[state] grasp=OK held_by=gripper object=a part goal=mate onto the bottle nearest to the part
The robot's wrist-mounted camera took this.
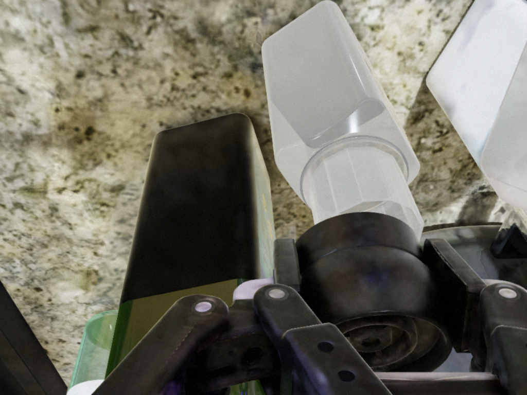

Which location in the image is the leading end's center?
(353, 257)
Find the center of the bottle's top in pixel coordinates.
(370, 236)
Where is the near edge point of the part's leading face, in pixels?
(340, 214)
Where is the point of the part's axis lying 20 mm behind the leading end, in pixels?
(363, 303)
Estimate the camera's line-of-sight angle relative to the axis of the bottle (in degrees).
49
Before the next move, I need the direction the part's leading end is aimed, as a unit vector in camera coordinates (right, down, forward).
[-0.02, -0.68, 0.73]
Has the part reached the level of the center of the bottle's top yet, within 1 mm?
no
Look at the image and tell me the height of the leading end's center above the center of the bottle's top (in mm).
12.9
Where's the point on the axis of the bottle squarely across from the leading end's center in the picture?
(378, 261)
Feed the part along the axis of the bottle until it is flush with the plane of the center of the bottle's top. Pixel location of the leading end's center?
(347, 231)
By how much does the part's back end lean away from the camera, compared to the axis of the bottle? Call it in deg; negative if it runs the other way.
0
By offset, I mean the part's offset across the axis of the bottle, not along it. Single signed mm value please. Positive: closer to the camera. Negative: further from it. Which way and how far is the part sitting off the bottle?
6.2
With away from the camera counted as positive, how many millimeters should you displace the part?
6.2 mm
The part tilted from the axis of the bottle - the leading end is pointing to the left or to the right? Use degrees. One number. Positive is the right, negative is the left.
2
